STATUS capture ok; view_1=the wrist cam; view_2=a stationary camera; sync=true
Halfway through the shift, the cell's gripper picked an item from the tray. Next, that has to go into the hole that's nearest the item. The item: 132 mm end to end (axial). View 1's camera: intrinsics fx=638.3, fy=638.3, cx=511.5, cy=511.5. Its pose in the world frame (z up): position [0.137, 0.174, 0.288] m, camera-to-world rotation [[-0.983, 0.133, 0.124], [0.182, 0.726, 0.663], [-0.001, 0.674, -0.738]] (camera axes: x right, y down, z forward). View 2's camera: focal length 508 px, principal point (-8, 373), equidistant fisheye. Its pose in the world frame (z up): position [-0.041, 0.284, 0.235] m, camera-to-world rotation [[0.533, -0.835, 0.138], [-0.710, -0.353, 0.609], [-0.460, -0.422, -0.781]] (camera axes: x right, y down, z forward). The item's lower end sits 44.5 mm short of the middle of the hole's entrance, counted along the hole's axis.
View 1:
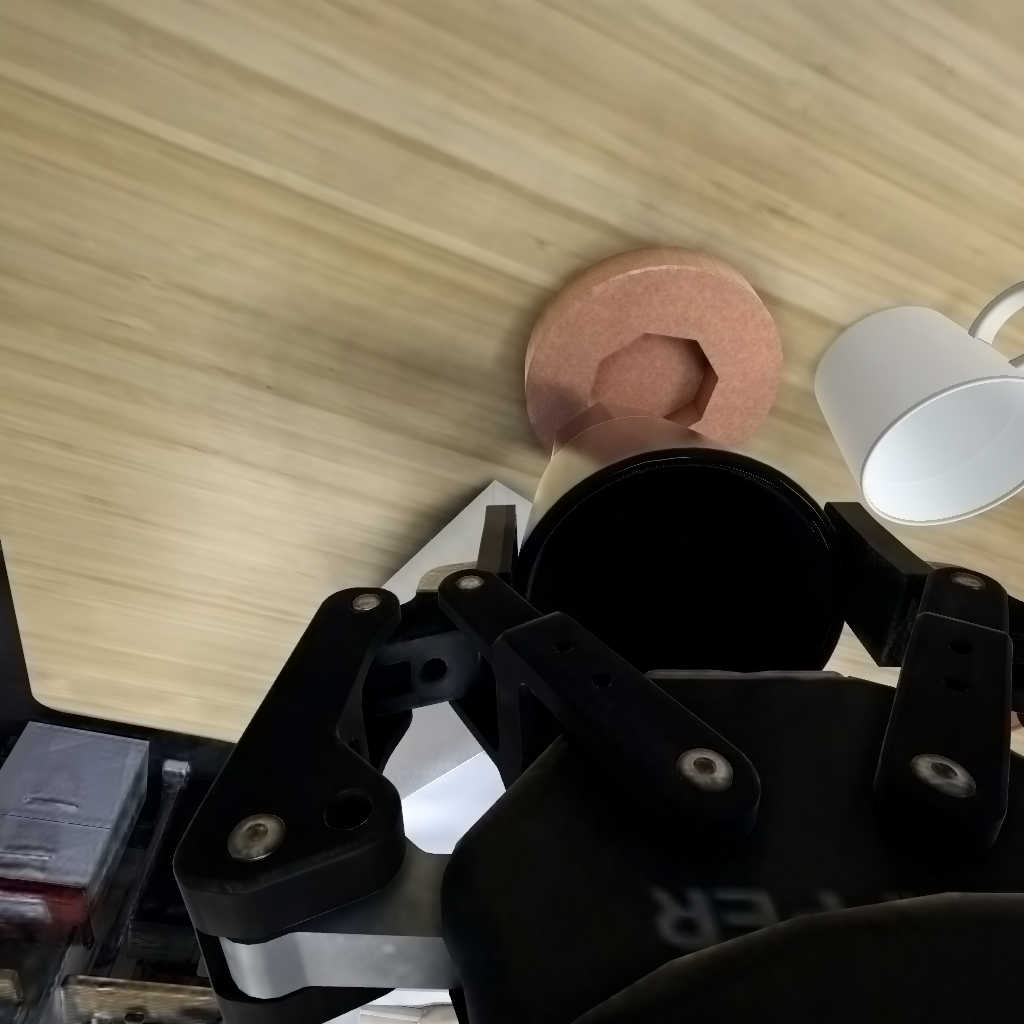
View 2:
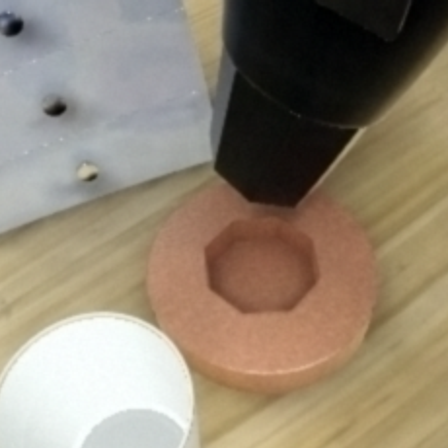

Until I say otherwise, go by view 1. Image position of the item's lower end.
(609, 463)
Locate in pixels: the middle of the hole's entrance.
(651, 391)
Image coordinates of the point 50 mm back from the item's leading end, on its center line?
(626, 501)
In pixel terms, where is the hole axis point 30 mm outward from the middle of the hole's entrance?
(662, 428)
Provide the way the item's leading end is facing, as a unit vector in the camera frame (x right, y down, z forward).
[0.03, -0.33, 0.94]
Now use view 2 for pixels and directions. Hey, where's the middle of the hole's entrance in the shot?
(261, 262)
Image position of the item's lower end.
(264, 158)
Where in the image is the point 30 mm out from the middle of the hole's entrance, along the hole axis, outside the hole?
(257, 220)
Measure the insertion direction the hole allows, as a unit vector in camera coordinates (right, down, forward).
[0.46, 0.42, 0.78]
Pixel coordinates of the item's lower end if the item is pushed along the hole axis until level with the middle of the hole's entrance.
(270, 223)
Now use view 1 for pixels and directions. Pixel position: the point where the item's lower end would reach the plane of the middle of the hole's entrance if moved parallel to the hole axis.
(599, 405)
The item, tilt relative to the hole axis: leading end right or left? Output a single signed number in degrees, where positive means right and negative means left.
-6
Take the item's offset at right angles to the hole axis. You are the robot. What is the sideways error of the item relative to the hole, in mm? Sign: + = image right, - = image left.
-24.9 mm
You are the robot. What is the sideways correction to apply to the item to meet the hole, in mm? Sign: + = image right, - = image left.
+24.9 mm
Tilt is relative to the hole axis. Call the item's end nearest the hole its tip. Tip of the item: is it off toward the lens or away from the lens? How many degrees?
Away from the lens, 22°
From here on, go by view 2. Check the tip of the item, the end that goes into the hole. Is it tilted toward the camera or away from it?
Away from it
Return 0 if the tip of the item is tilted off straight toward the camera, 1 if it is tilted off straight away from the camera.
1
